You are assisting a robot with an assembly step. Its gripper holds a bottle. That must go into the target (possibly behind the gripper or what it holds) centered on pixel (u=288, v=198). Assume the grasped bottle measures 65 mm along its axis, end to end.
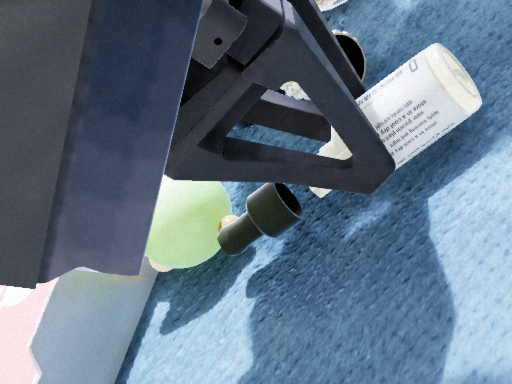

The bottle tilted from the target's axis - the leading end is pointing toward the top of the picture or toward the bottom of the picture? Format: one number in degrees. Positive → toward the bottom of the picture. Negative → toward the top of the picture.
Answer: -1
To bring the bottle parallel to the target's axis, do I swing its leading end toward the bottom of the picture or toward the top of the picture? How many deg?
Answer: 1° down
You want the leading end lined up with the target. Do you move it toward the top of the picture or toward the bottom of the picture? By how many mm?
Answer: 0.1 mm up
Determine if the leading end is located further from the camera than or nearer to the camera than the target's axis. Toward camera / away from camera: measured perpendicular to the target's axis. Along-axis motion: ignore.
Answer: Nearer
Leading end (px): [311, 181]
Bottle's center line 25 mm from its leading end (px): [367, 140]
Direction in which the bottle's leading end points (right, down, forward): [-0.77, 0.57, 0.29]
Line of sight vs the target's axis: 74°
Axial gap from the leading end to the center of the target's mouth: 11.5 mm
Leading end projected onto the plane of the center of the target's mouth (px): [285, 200]
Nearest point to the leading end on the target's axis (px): [314, 179]
